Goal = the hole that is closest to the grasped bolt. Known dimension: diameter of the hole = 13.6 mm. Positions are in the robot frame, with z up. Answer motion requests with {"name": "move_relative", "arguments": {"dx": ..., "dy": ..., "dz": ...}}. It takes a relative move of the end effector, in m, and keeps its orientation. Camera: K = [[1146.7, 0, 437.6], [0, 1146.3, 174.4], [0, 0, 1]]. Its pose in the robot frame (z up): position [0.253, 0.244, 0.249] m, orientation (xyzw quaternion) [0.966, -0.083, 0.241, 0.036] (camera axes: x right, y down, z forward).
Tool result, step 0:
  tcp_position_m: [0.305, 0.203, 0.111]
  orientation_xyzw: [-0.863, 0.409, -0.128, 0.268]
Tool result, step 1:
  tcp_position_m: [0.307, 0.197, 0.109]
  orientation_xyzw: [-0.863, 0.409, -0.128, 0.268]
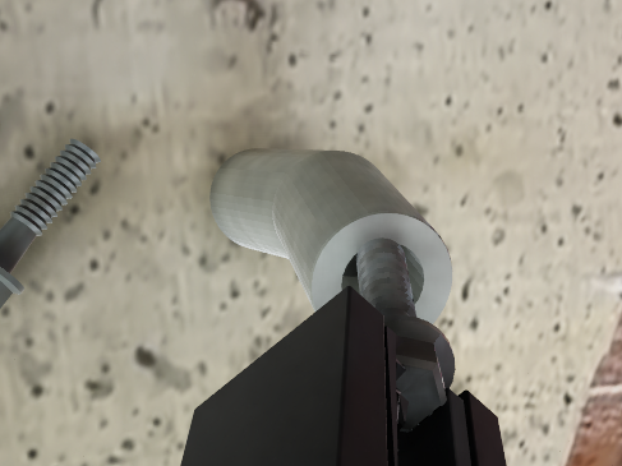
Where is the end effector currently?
[0.307, 0.197, 0.109]
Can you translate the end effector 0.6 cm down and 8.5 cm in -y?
{"name": "move_relative", "arguments": {"dx": 0.000, "dy": -0.085, "dz": -0.006}}
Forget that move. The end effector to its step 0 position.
{"name": "move_relative", "arguments": {"dx": -0.002, "dy": 0.006, "dz": 0.002}}
